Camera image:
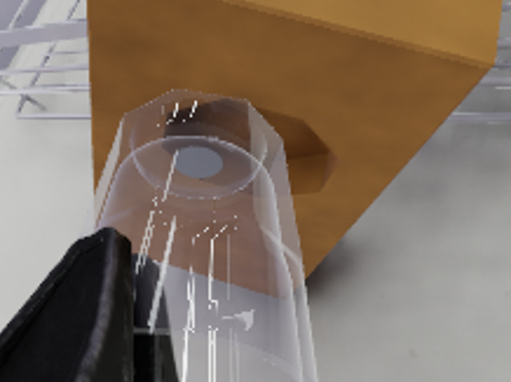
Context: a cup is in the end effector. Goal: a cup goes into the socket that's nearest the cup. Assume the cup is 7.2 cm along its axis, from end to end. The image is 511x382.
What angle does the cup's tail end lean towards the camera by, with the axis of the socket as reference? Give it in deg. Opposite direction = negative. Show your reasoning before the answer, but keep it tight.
If it were straight, the cup would be seen about 61° from end-on
It's seen about 50° from end-on
Its tail end leans 61 - 50 = 11° towards the camera, so its leading end points away from the camera
=> 11
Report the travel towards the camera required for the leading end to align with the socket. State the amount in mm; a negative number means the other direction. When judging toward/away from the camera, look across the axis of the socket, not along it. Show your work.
Leading end at x=197, y=146, socket at x=245, y=153
Gap along the axis ≈ 5.5 mm
Pushed straight in, it lands at x=202, y=130
Its miss has a component of 10.7 px towards the camera
Scale that way ≈ 1.75 px/mm
Offset = 10.7 / 1.75 = 6.1 mm
=> -6.1
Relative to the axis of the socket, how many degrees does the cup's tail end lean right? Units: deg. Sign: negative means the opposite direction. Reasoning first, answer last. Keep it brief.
Leading end at x=197, y=146
50 mm back along its center line: x=181, y=303
If it were straight, that would be at x=146, y=309
The difference has a component of 31.7 px right
At about 4.01 px/mm, that's 31.7 / 4.01 = 7.9 mm
Its tail end leans asin(7.9 / 50) = 9° that way, so its leading end points left
=> 9
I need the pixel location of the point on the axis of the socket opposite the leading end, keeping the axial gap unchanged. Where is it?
x=241, y=169
